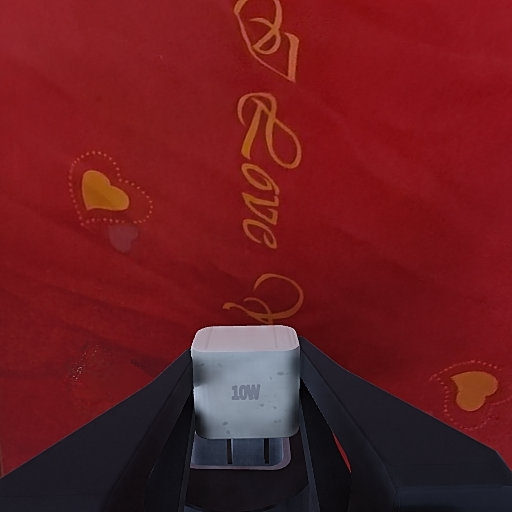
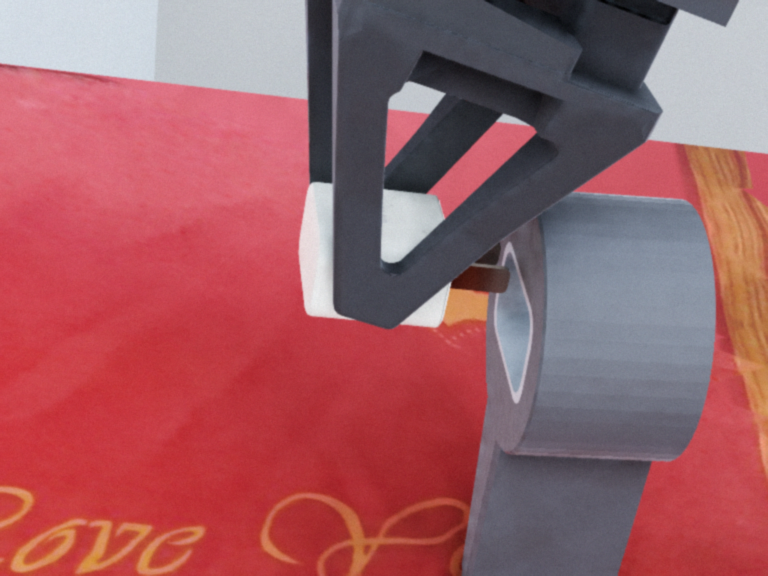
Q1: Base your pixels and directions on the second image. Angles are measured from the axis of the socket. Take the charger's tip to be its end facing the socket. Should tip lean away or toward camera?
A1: toward

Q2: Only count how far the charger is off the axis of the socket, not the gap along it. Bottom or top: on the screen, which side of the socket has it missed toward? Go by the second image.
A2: top

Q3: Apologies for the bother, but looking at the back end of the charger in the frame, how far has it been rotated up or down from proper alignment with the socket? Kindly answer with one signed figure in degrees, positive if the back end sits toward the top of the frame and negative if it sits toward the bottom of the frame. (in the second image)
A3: +2.1°

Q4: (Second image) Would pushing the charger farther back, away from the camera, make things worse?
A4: No
